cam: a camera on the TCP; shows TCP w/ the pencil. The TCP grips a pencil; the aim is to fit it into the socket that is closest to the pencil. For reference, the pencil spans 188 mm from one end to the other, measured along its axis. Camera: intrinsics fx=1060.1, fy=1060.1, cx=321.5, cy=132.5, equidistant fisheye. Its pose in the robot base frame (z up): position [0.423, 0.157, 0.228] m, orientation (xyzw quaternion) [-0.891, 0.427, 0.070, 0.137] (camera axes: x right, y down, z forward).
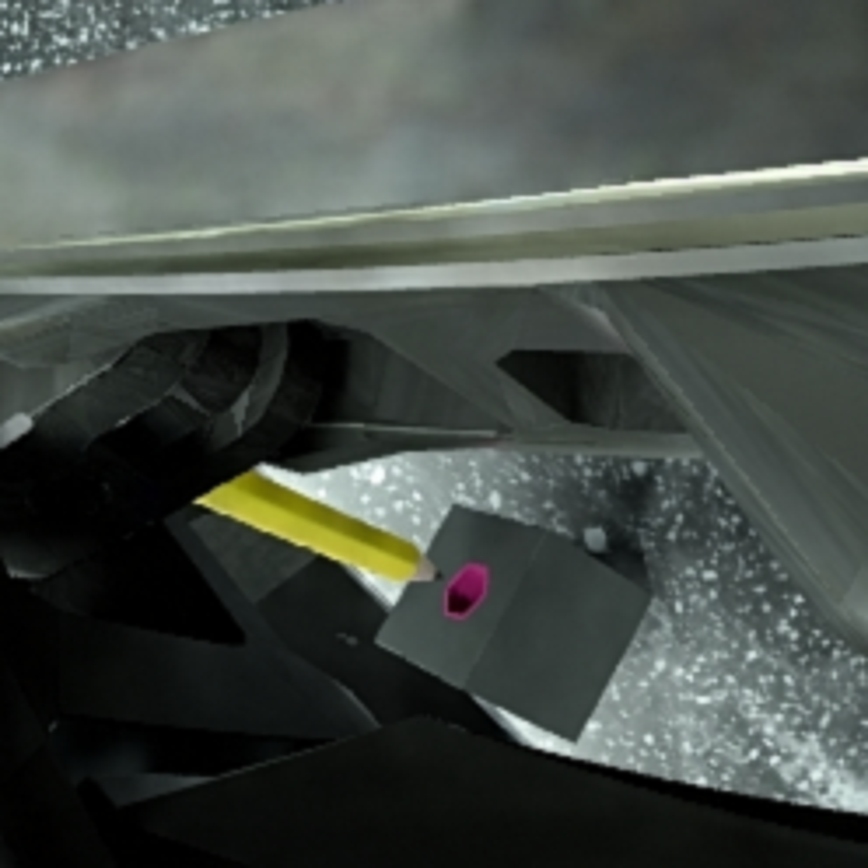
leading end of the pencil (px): (442,577)
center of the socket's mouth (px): (465,591)
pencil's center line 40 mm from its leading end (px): (288,514)
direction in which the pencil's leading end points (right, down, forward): [0.62, 0.52, 0.59]
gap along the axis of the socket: 5.3 mm
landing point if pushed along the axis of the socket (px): (464,590)
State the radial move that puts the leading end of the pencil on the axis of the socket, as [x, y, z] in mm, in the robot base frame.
[0.2, -0.2, 0.3]
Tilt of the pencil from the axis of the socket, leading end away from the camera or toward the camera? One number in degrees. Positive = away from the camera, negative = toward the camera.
22
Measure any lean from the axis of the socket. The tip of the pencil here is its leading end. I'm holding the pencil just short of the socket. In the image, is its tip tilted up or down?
Up
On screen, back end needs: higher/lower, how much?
Higher, 5°
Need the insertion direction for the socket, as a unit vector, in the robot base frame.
[0.00, -0.85, -0.53]
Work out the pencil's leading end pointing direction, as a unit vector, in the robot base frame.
[-0.02, -0.59, -0.81]
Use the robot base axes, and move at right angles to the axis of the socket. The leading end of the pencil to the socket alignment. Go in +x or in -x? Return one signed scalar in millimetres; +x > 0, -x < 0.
0.2
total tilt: 22 degrees
